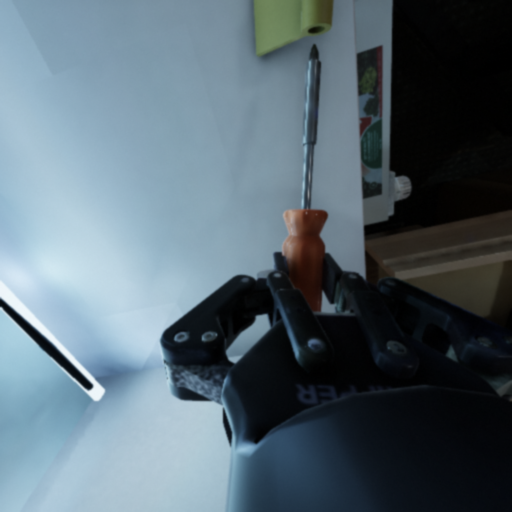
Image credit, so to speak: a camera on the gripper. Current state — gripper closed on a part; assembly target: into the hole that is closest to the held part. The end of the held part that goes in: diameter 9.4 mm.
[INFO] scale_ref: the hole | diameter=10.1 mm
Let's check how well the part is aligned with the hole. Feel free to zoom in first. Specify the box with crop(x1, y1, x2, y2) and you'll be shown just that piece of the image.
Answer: crop(250, 10, 360, 120)
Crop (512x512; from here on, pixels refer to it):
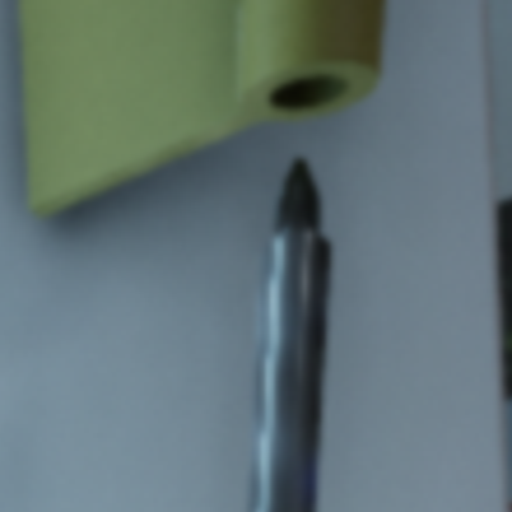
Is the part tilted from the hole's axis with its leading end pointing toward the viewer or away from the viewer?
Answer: Away
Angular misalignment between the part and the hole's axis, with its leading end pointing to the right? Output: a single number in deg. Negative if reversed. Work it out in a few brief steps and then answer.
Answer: Leading end at [300, 159]
30 mm back along its center line: [287, 404]
If it were straight, that would be at [288, 428]
The difference has a component of 2.2 px to the left
At about 7.21 px/mm, that's 2.2 / 7.21 = 0.3 mm
Its back end leans asin(0.3 / 30) = 1° that way, so its leading end points to the right
Answer: 1
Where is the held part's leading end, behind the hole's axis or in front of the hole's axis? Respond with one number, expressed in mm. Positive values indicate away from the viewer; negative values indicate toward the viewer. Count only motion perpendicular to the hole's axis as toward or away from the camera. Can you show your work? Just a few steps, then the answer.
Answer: Leading end at [300, 159], hole at [308, 93]
Gap along the axis ≈ 6.4 mm
Pushed straight in, it lands at [303, 95]
Its miss has a component of 1.1 px away from the viewer
Scale that way ≈ 3.08 px/mm
Offset = 1.1 / 3.08 = 0.4 mm
Answer: 0.4
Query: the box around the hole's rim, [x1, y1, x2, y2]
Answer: [268, 75, 347, 109]
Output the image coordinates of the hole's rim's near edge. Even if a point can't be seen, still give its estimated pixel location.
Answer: [308, 77]
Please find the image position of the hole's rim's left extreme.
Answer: [268, 99]
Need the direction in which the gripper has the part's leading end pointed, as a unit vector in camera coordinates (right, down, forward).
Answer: [0.02, -0.99, -0.16]
